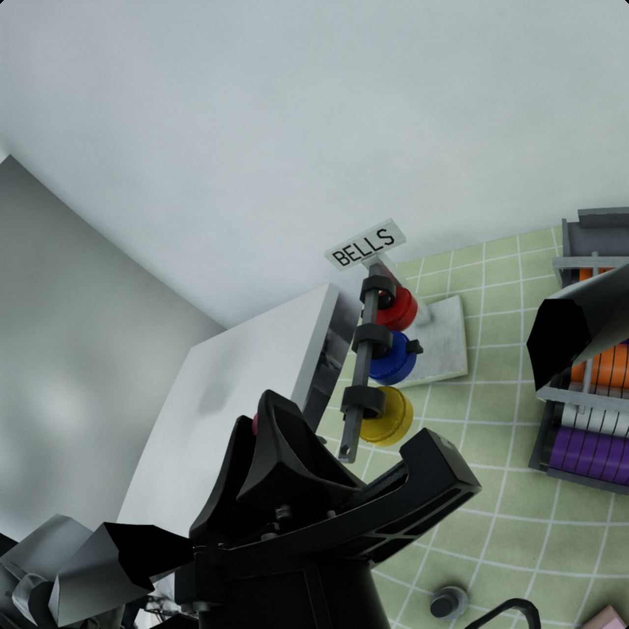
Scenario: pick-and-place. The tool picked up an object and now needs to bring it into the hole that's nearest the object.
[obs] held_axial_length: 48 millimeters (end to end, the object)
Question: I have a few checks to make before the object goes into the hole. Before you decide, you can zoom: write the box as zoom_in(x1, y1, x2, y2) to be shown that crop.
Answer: zoom_in(270, 380, 370, 480)
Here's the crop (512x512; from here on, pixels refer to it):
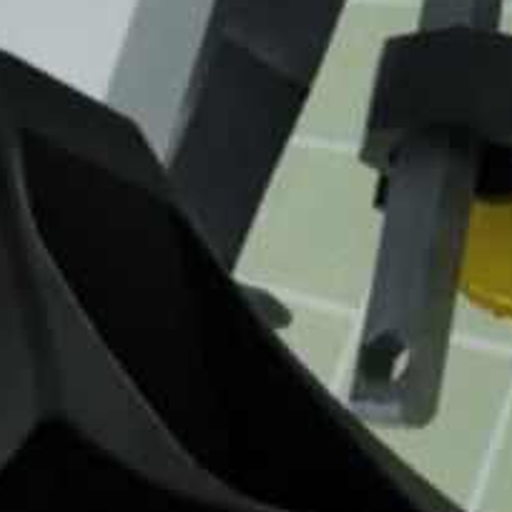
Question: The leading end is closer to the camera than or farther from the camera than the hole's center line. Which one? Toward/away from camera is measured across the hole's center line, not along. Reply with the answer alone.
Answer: Farther
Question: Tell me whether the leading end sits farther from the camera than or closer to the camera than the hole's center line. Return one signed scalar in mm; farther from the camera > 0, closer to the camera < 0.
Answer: +2.4
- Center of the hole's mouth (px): [383, 357]
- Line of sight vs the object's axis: 47°
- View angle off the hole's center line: 41°
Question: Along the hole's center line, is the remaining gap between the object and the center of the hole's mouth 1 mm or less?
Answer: No
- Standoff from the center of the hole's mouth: 15.8 mm
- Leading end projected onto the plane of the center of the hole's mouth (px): [368, 355]
